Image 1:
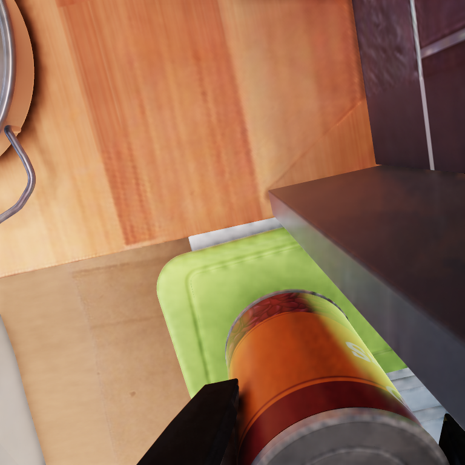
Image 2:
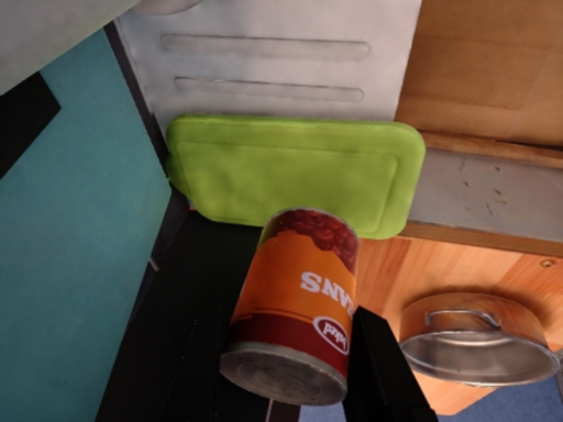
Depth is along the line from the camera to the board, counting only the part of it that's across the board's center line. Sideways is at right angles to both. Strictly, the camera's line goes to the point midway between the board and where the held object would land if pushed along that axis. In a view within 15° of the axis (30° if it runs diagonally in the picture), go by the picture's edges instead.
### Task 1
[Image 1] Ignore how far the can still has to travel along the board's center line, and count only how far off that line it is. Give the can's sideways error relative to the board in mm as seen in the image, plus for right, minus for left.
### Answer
-19 mm
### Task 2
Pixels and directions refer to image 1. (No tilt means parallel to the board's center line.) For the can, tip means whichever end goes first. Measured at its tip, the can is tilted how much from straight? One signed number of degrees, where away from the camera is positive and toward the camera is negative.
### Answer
-4°
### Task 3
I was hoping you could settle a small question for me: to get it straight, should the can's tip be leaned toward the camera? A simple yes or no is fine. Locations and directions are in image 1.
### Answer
No
